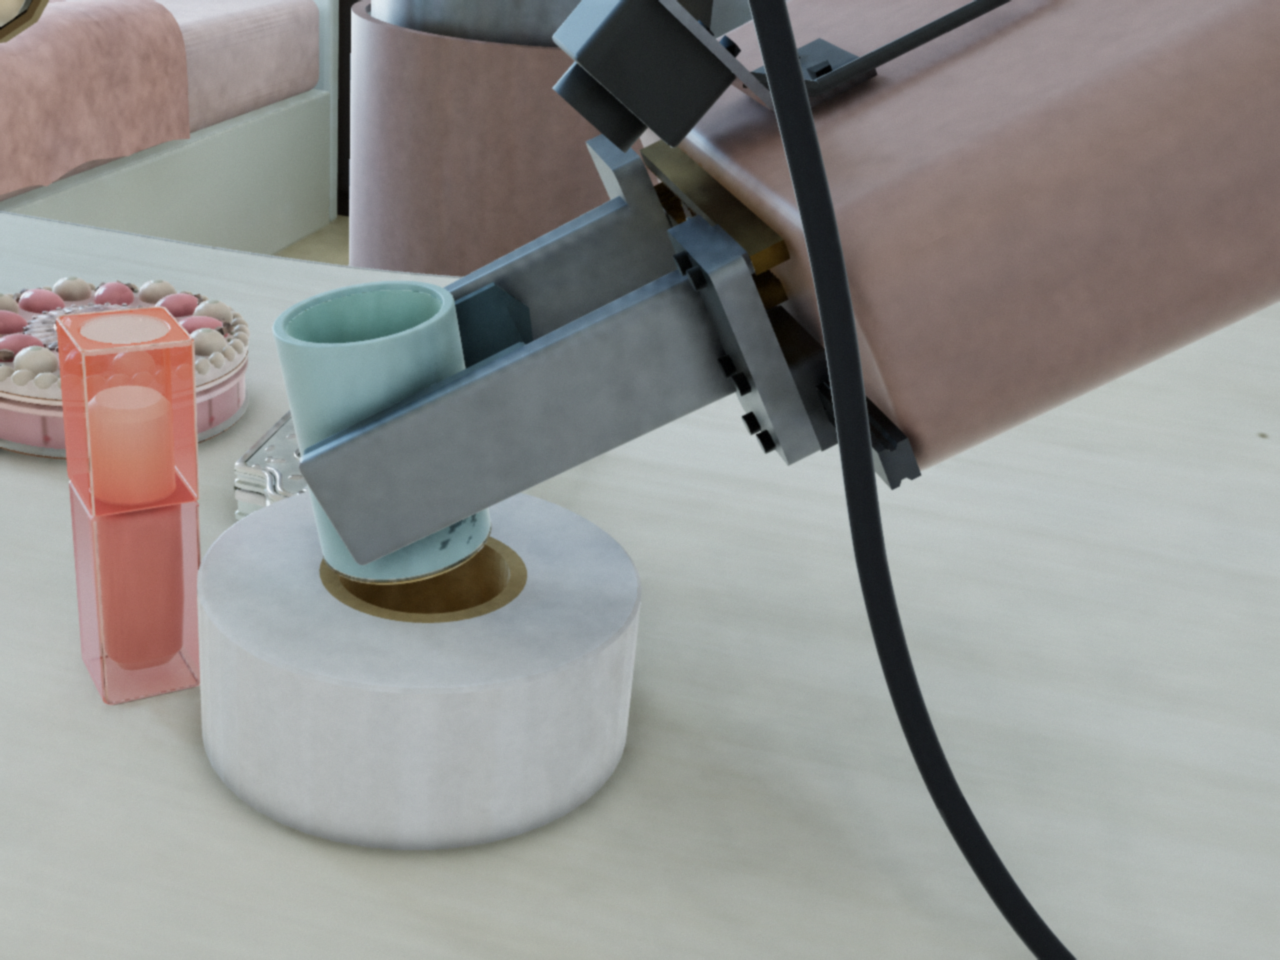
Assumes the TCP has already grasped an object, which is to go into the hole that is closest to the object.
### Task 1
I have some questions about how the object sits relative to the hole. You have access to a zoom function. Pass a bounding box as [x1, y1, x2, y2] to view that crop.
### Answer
[170, 200, 600, 630]
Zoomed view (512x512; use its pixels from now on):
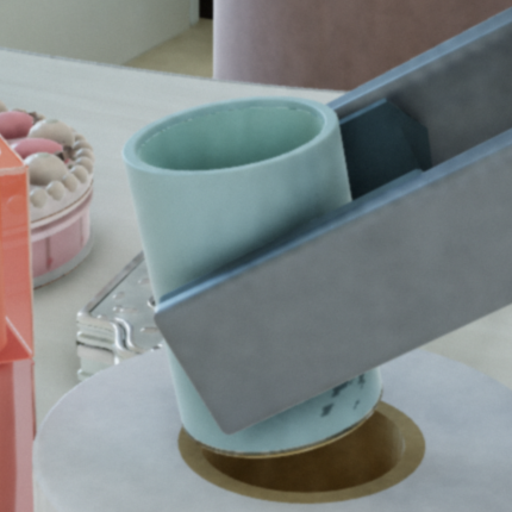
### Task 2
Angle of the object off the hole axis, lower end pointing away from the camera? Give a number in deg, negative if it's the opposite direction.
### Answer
1
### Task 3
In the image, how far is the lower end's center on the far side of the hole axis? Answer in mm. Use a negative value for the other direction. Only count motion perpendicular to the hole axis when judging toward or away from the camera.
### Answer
0
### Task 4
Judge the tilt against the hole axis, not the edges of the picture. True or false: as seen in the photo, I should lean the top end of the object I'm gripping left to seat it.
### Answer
False
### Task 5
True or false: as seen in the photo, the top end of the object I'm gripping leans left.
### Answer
True
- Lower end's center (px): (284, 409)
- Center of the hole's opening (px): (302, 440)
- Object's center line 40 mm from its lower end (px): (239, 180)
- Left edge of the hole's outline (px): (199, 438)
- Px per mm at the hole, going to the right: 6.2
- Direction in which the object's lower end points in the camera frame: [0.10, 0.88, 0.46]
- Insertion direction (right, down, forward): [-0.09, 0.90, 0.42]
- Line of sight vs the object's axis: 62°
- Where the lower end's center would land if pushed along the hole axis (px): (283, 440)
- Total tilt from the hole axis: 11°
